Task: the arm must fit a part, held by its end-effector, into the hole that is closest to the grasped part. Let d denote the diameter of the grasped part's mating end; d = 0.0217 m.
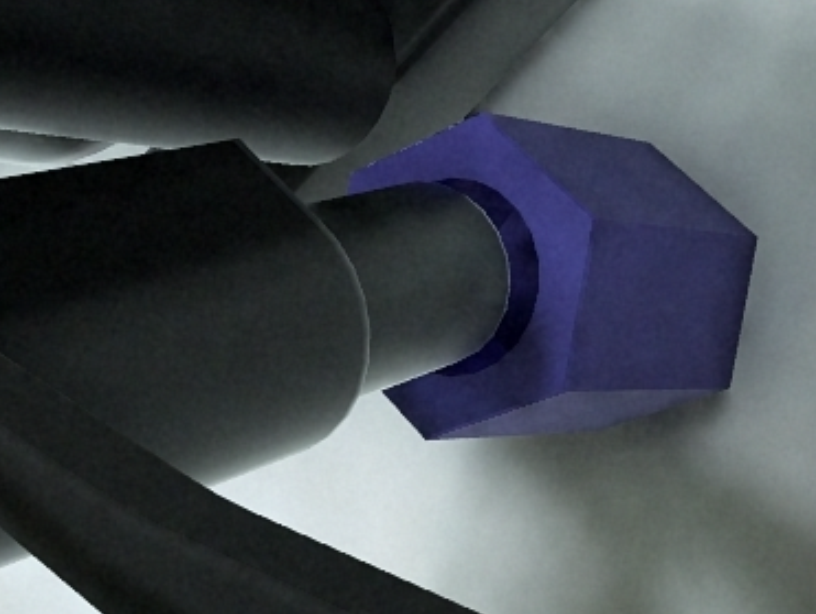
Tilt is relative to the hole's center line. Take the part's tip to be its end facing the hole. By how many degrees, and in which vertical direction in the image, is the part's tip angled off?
11° up
